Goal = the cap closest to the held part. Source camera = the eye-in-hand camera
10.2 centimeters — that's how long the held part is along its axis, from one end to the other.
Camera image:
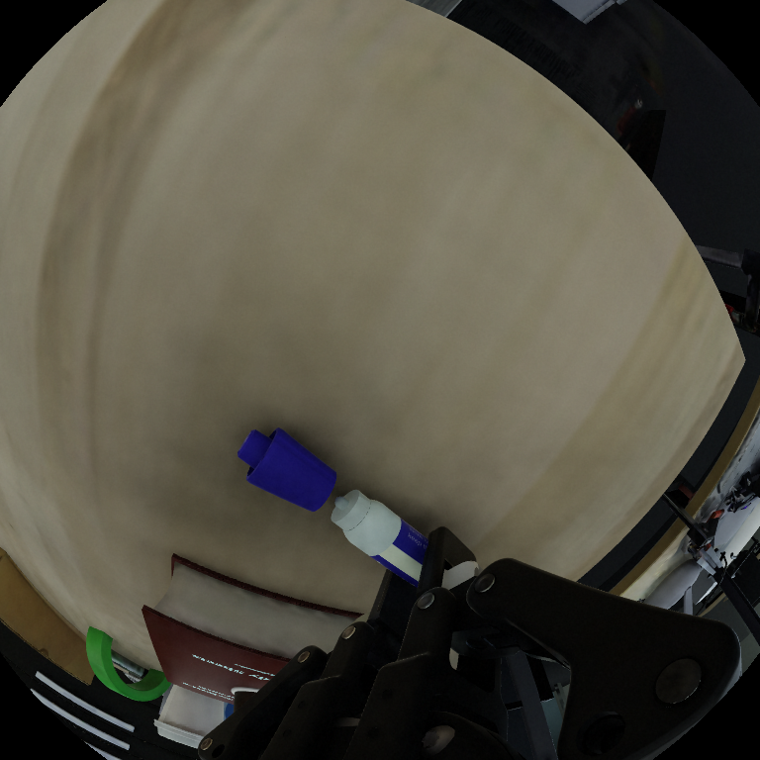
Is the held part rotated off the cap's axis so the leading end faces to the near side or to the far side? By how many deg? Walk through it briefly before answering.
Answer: Leading end at (336, 498)
30 mm back along its center line: (399, 547)
If it were straight, that would be at (404, 534)
The difference has a component of 2.5 px to the near side
At about 1.62 px/mm, that's 2.5 / 1.62 = 1.5 mm
Its rear end leans asin(1.5 / 30) = 3° that way, so its leading end points to the far side
Answer: far side, 3°

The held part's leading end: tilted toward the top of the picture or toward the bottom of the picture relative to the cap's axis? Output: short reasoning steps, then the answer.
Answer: Leading end at (336, 498)
30 mm back along its center line: (399, 547)
If it were straight, that would be at (404, 534)
The difference has a component of 13.7 px toward the bottom of the picture
At about 2.75 px/mm, that's 13.7 / 2.75 = 5.0 mm
Its rear end leans asin(5.0 / 30) = 10° that way, so its leading end points toward the top of the picture
Answer: up

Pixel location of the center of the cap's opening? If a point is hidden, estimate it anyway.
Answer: (322, 490)

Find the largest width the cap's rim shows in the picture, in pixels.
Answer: 43 px

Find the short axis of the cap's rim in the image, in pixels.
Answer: 14 px

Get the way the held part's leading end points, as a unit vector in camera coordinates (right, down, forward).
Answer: [-0.69, -0.70, -0.18]

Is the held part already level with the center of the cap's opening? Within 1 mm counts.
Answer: no

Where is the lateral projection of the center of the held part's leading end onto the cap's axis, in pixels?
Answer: (336, 498)

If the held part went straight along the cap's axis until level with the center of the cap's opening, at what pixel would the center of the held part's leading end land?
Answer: (322, 490)

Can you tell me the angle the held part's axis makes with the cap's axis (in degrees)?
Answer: 10°
